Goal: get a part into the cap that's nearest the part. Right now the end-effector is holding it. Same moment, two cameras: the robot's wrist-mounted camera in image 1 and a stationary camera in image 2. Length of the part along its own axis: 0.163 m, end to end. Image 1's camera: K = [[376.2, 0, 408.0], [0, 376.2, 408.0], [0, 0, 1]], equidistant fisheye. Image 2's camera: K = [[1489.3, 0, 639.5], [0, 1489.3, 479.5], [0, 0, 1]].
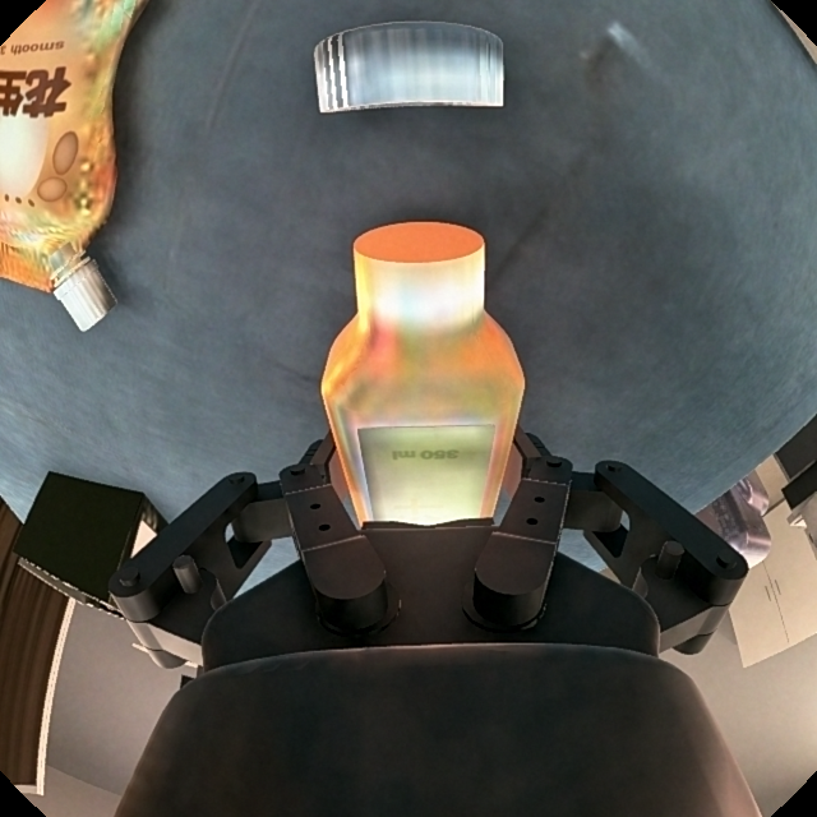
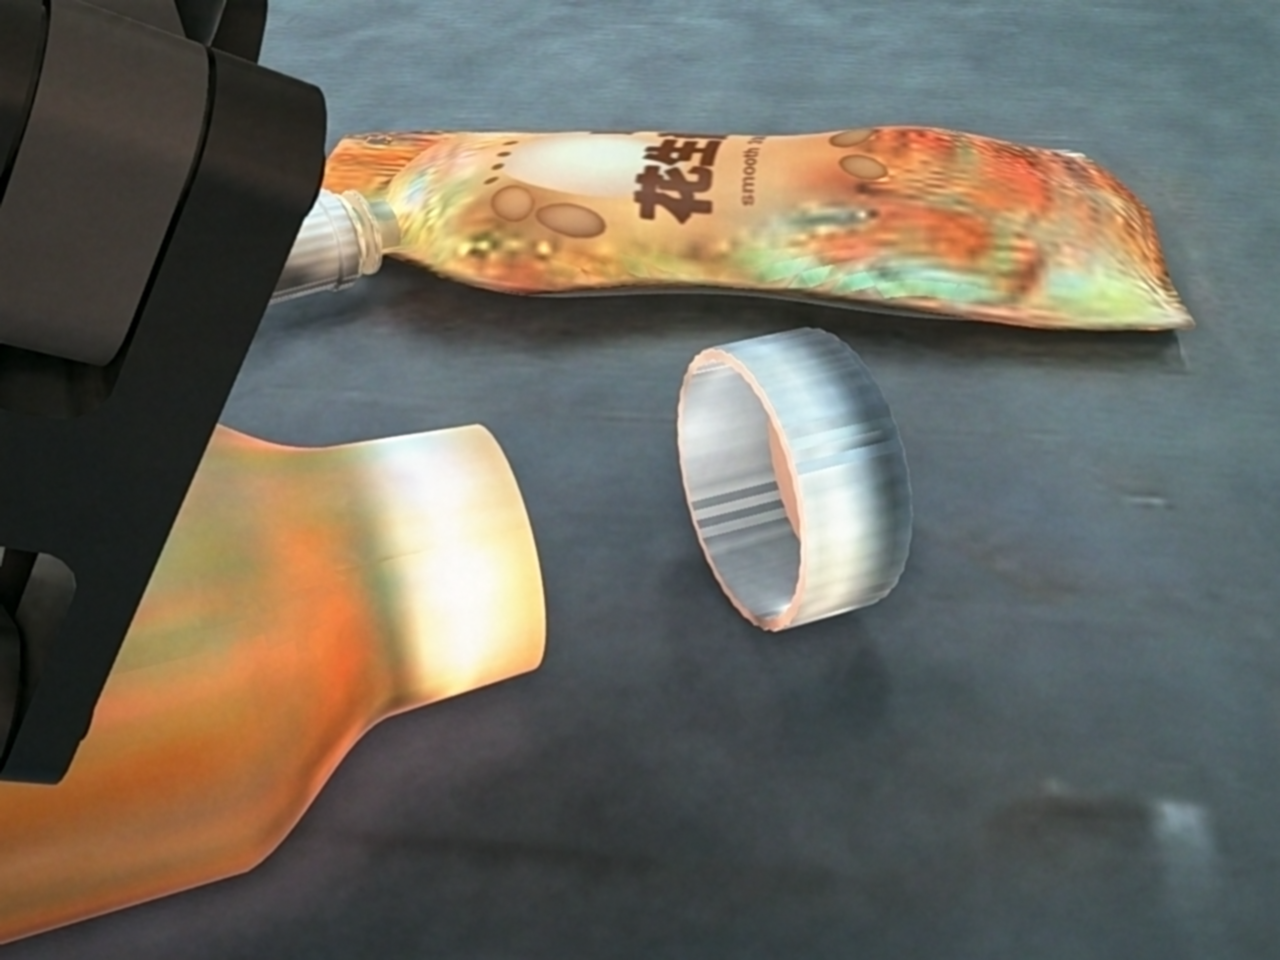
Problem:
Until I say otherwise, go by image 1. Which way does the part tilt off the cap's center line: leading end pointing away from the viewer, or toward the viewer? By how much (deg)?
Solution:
Away, 1°
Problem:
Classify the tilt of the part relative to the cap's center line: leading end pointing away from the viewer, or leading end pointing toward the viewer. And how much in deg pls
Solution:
Away, 1°
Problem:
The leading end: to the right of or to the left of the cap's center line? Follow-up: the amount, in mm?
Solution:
Right, 0.4 mm
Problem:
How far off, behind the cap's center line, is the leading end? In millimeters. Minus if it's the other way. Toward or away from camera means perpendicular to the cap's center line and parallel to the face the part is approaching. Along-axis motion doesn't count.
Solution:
-0.6
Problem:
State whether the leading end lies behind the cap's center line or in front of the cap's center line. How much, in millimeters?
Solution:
In front, 0.6 mm
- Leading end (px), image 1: [418, 239]
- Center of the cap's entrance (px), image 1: [411, 104]
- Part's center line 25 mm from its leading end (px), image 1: [421, 321]
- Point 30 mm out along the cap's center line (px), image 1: [416, 221]
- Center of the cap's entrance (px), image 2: [737, 490]
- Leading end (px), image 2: [501, 547]
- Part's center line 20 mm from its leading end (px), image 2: [351, 582]
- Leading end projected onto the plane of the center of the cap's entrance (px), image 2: [738, 488]
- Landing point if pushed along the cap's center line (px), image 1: [413, 104]
